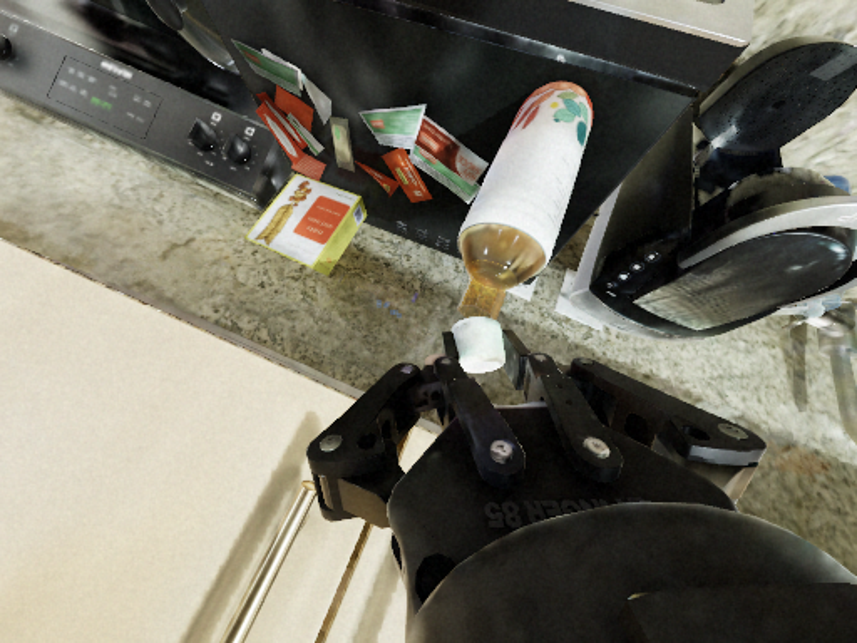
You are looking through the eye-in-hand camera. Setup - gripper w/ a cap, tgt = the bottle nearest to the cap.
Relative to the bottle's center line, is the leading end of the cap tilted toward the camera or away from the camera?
Away
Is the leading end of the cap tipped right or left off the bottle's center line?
Left
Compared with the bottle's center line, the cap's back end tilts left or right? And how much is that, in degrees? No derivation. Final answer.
Right, 22°
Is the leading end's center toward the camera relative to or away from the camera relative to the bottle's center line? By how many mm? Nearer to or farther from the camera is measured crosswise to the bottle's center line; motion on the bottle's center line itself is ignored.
Hard to tell from this view: probably between 4.0 mm toward and 9.0 mm away. A closer look or another angle would help.
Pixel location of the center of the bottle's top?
x=475, y=315
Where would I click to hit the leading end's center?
x=475, y=329
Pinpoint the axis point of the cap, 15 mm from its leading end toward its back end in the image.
x=477, y=350
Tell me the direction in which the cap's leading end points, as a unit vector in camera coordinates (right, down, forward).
[0.02, -0.85, 0.52]
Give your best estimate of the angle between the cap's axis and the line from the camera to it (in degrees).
60°
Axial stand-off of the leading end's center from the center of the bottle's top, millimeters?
8.7 mm
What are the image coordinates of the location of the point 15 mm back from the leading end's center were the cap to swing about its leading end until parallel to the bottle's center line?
x=467, y=349
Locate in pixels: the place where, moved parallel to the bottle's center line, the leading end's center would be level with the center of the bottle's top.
x=479, y=317
